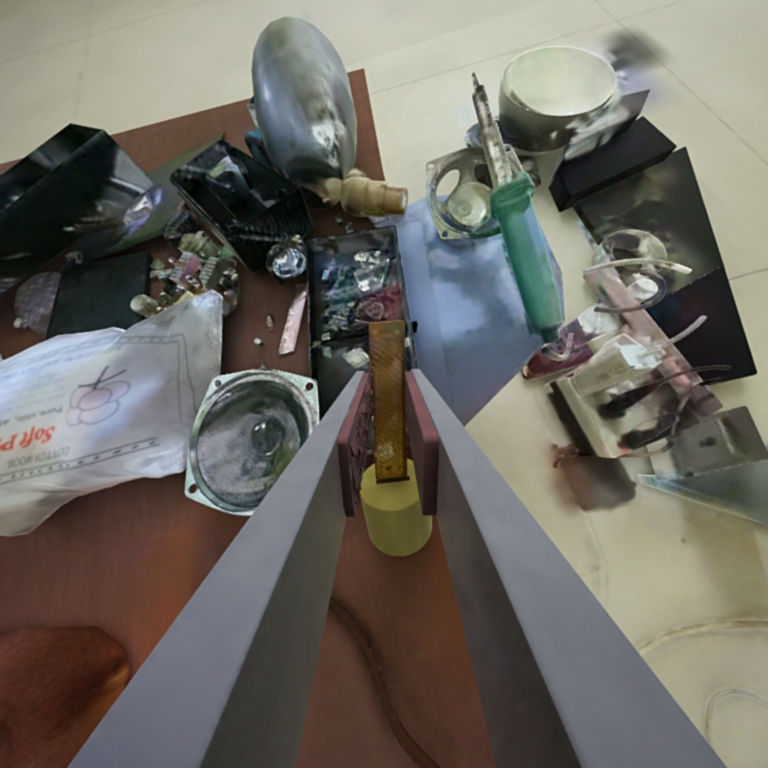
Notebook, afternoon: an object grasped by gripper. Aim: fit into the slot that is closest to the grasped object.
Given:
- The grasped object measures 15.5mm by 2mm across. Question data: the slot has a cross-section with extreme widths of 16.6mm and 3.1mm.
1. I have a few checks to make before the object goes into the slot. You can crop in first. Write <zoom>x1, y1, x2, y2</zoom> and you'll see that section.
<zoom>290, 350, 440, 500</zoom>
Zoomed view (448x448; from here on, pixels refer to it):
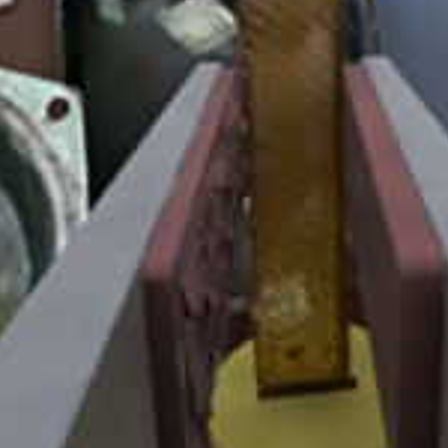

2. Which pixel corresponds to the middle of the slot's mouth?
(307, 388)

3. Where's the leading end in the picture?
(302, 381)

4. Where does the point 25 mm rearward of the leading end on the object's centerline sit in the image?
(296, 244)

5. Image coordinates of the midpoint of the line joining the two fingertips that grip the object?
(294, 129)

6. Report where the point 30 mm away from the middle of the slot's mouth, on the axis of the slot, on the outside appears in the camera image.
(281, 228)

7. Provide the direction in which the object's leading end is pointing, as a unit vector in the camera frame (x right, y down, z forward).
[0.04, 0.96, 0.29]

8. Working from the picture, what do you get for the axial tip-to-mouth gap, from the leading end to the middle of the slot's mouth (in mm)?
1.2 mm

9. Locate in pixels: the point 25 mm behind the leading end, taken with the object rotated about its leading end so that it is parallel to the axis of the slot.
(280, 250)

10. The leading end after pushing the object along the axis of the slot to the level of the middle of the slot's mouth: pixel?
(303, 387)

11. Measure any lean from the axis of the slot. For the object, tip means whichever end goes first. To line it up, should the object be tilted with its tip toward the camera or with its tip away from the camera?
Tilt it 3° with its tip away from the camera.

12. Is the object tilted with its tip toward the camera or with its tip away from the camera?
It's tilted 3° with its tip toward the camera.
